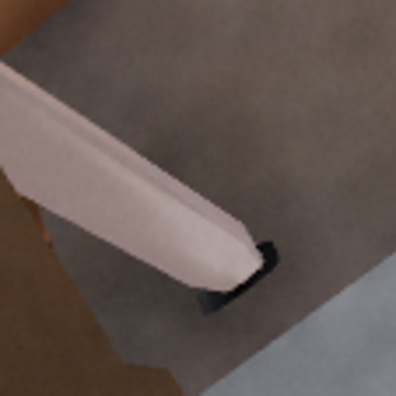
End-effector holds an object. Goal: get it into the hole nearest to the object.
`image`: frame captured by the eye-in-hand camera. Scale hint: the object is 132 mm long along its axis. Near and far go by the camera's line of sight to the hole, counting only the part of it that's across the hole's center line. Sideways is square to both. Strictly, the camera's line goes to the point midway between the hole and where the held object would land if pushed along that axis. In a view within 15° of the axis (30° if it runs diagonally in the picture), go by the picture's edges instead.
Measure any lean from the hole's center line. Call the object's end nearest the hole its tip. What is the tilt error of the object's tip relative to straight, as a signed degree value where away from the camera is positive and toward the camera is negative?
+4°

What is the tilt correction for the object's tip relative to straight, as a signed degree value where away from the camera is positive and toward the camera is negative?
-4°

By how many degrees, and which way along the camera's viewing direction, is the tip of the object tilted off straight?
4° away from the camera

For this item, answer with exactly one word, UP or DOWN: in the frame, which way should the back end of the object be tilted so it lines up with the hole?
UP

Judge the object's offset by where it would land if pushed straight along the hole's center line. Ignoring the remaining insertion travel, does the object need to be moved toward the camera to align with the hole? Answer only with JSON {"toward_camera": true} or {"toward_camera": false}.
{"toward_camera": false}

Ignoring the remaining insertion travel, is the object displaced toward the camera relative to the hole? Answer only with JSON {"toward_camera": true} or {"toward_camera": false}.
{"toward_camera": true}

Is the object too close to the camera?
Yes.
